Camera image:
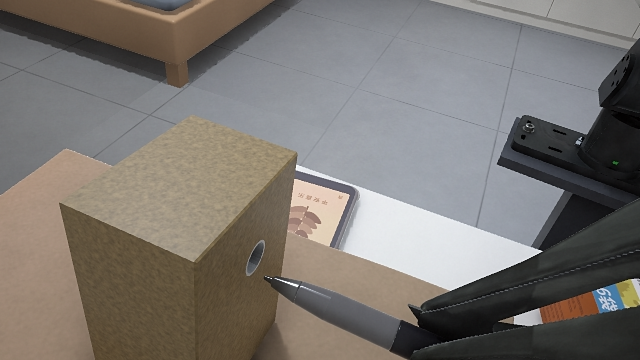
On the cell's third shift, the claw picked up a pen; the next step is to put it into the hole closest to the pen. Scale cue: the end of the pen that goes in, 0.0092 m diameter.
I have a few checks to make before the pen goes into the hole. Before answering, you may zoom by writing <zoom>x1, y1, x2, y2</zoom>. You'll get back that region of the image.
<zoom>210, 170, 370, 330</zoom>
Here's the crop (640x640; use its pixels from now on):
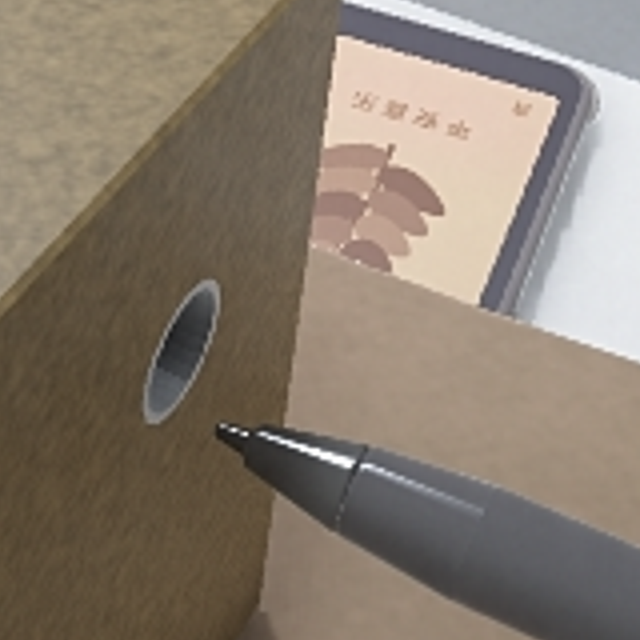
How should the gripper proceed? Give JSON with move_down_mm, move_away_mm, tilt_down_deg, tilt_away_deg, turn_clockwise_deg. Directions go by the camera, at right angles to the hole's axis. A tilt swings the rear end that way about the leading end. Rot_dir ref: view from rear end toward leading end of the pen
{"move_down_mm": -4.3, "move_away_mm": -1.8, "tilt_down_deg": 0, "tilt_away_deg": -3, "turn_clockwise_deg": 0}
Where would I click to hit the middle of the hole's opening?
(182, 351)
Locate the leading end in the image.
(214, 427)
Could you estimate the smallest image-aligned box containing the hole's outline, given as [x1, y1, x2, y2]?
[148, 289, 214, 413]
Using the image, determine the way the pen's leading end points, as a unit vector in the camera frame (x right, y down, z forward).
[-0.91, -0.36, 0.19]
